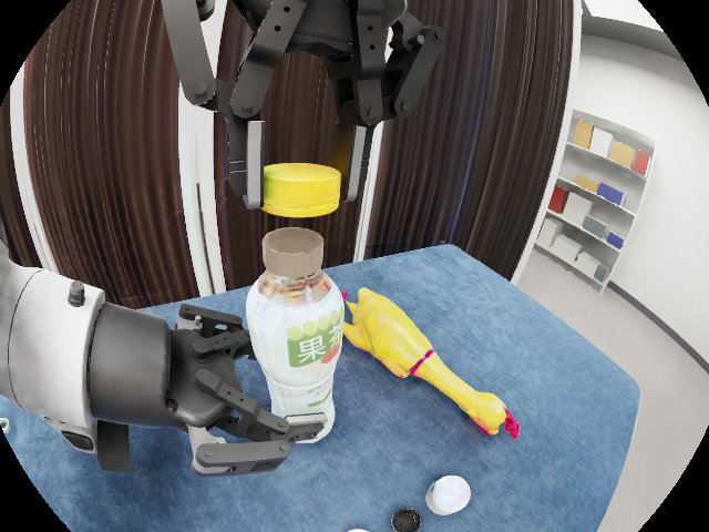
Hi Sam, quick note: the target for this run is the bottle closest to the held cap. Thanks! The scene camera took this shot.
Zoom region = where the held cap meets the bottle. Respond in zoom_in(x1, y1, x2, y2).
zoom_in(200, 140, 380, 320)
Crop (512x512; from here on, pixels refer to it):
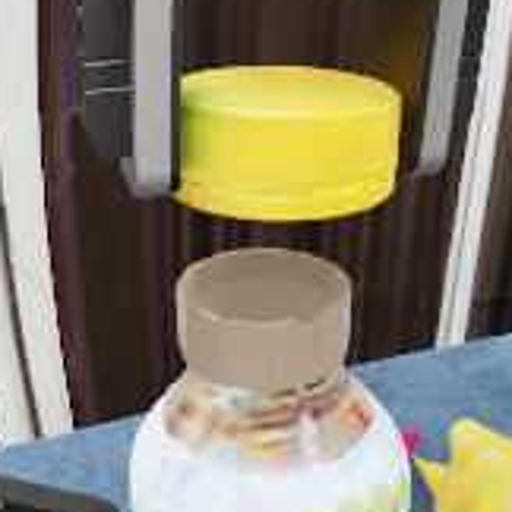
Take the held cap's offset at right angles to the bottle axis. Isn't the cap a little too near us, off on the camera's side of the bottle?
Yes
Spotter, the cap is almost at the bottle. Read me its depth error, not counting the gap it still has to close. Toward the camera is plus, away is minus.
+6.1 mm
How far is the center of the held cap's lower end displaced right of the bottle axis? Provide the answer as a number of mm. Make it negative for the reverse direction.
2.1
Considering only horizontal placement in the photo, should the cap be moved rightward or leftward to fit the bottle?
It should be moved leftward.
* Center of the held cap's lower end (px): [278, 180]
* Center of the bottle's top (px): [264, 283]
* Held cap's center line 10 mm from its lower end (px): [281, 124]
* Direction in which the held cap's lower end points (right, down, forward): [-0.11, 0.85, 0.51]
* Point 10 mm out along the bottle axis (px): [265, 234]
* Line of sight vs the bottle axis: 64°
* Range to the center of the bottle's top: 14.6 cm
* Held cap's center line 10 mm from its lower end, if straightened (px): [281, 124]
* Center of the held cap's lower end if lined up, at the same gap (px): [267, 169]
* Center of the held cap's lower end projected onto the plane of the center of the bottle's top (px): [275, 297]
